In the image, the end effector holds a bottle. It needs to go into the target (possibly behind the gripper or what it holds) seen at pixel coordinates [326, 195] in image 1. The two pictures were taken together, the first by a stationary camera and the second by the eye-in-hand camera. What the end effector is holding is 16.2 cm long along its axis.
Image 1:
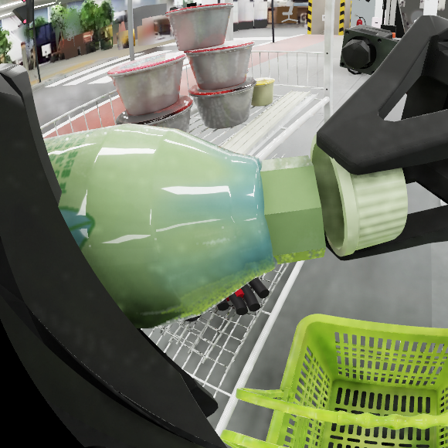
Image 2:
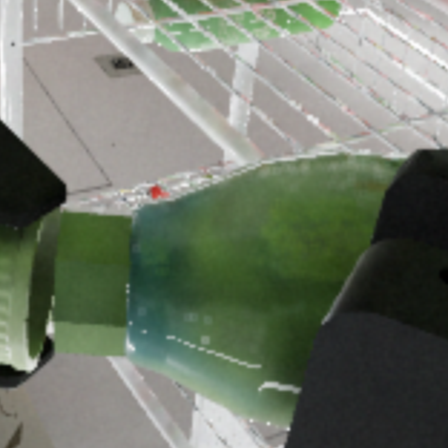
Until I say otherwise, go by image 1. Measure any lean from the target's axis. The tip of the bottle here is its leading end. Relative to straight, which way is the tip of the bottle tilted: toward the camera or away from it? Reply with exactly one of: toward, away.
toward

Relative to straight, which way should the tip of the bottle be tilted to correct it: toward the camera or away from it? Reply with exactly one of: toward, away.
away

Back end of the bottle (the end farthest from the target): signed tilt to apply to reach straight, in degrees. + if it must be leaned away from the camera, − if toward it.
-4.7°

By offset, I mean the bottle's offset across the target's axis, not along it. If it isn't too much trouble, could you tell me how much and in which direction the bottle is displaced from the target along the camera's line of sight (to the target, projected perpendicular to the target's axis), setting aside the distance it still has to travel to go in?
1 mm away from the camera

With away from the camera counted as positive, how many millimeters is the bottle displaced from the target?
1 mm

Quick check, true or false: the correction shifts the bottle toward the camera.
True

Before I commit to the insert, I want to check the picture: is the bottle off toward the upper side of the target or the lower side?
It's off toward the lower side in the picture.

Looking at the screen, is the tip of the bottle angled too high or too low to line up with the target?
Too low
